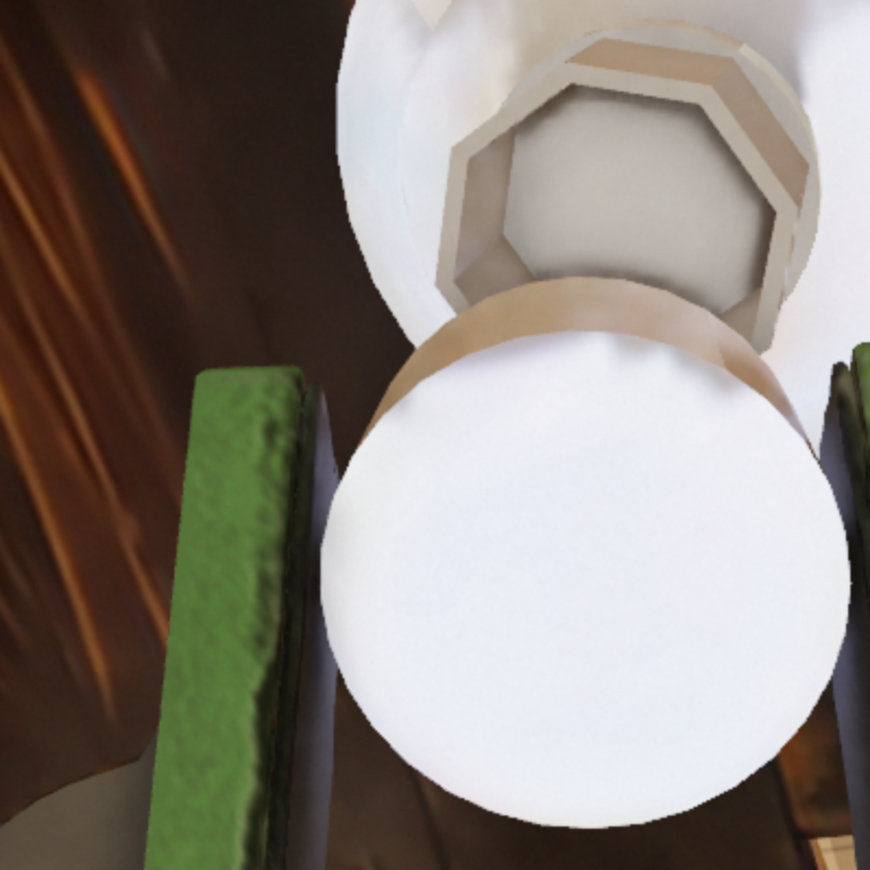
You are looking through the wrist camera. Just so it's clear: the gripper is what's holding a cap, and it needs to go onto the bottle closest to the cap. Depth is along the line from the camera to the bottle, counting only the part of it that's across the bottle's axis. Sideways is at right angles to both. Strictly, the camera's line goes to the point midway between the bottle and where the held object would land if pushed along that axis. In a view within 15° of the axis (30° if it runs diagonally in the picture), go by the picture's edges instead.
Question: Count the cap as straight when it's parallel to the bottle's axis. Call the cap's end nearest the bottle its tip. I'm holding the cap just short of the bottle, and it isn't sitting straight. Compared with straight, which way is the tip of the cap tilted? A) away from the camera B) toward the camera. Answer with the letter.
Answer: A
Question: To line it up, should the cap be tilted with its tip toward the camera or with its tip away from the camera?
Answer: Tilt it 8° with its tip toward the camera.
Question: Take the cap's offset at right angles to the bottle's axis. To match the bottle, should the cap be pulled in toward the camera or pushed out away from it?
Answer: Pulled in
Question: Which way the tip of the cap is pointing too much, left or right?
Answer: It points too much to the left.
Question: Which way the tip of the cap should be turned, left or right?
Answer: It should be turned to the right.
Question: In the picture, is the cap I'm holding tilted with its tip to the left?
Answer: Yes
